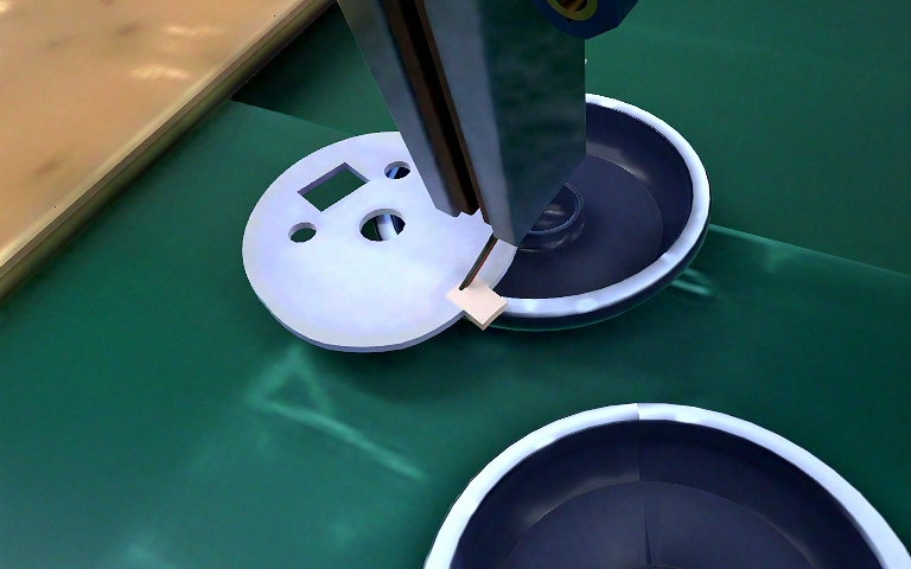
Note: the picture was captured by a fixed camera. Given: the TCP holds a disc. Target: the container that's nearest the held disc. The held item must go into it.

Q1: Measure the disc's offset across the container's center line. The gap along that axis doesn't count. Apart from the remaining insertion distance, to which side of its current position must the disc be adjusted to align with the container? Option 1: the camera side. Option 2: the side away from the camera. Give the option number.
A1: 2
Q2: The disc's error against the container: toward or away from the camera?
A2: Toward
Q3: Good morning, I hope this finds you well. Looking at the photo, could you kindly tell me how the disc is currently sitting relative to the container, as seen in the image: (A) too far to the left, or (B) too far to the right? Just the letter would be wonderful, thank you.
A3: A
